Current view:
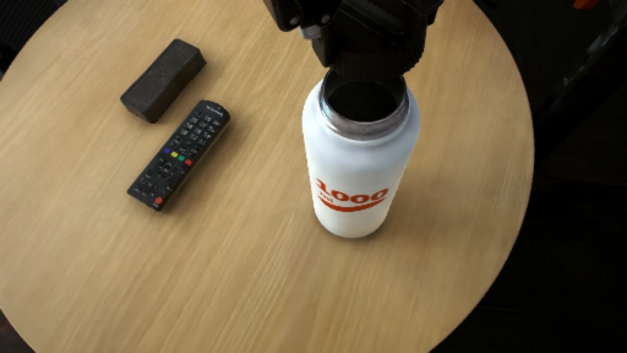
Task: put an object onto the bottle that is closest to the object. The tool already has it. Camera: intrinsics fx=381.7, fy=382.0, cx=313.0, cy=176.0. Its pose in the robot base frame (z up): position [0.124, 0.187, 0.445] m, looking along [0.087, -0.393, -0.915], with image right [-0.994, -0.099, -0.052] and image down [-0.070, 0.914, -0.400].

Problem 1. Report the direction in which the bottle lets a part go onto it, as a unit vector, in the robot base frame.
[0.00, 0.00, -1.00]

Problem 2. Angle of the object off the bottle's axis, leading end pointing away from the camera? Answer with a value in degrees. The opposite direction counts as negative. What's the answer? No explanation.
-8

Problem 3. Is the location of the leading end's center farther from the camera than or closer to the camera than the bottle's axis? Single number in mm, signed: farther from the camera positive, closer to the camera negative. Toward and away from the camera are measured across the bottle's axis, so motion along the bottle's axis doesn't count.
27.1

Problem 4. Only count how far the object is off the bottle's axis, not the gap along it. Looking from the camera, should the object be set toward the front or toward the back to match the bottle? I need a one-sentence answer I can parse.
It should be set toward the front.

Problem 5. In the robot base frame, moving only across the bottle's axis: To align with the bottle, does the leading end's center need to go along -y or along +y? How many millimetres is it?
+y, 27.0 mm

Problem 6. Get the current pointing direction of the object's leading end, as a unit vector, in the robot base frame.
[-0.08, 0.14, -0.99]

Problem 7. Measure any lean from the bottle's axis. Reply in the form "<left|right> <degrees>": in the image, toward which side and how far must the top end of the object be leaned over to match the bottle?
right 5
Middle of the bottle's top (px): (364, 88)
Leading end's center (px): (372, 46)
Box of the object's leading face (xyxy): [322, 14, 424, 83]
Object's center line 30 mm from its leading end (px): (372, 6)
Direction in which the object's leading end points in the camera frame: [0.12, 0.53, 0.84]
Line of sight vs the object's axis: 50 deg
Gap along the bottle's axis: 10.4 mm
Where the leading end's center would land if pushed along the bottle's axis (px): (370, 56)
